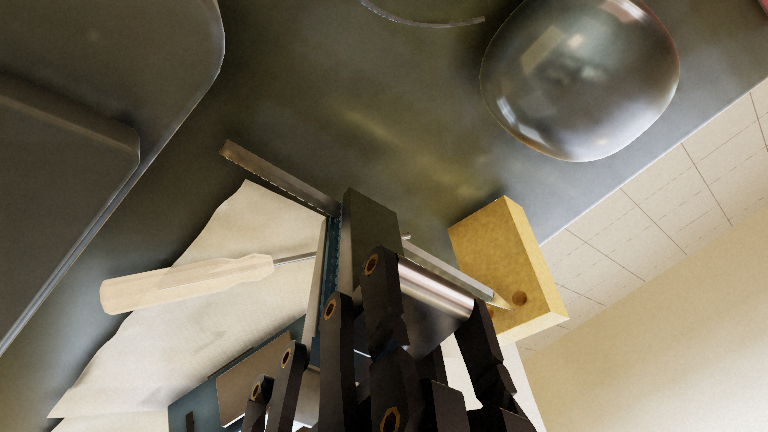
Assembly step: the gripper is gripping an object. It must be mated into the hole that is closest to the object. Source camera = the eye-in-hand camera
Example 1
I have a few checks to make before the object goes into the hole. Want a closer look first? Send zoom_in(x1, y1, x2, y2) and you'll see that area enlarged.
zoom_in(460, 260, 560, 360)
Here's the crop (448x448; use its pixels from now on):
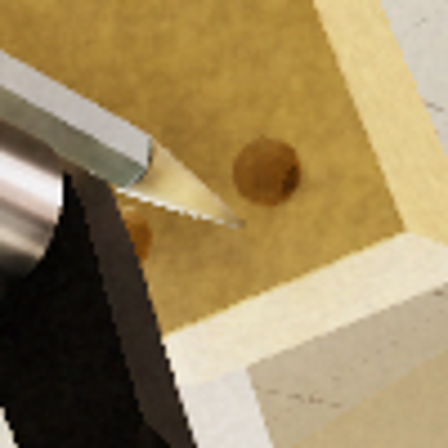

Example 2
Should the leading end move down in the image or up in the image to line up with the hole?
Up

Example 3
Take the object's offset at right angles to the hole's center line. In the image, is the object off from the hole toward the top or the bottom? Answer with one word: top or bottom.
bottom

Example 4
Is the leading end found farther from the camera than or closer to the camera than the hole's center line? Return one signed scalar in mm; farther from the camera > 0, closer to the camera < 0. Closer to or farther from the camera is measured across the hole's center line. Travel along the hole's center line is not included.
-1.8

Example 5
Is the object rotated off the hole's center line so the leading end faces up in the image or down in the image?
Down

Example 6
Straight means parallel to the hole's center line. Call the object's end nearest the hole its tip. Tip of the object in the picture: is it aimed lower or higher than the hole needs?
lower

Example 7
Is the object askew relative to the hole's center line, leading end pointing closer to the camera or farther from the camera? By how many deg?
23° closer
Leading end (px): (241, 225)
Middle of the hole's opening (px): (266, 172)
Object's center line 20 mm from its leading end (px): (101, 146)
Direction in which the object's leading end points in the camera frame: [0.82, 0.47, 0.33]
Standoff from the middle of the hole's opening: 4.6 mm
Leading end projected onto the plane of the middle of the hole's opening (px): (261, 232)
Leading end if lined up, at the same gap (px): (246, 164)
